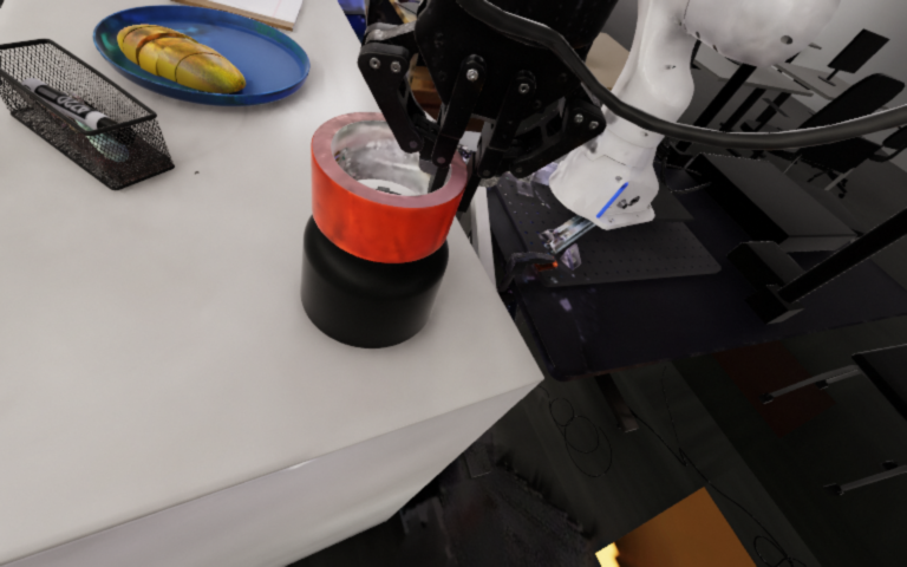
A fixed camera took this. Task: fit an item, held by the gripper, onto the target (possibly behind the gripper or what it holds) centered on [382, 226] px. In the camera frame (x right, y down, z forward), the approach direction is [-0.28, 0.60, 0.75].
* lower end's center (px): (383, 212)
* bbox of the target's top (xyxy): [328, 192, 431, 265]
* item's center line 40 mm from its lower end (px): (391, 166)
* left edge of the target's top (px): (329, 215)
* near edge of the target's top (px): (374, 264)
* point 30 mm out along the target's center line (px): (387, 197)
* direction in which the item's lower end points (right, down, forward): [-0.27, 0.61, 0.74]
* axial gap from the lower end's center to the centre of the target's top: 23.2 mm
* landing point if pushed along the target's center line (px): (379, 234)
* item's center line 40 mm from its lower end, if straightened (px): (391, 167)

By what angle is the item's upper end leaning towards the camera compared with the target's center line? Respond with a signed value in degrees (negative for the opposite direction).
-1

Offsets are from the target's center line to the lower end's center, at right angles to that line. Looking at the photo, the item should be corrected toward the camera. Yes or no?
No
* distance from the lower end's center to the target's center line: 9.8 mm
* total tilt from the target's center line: 1°
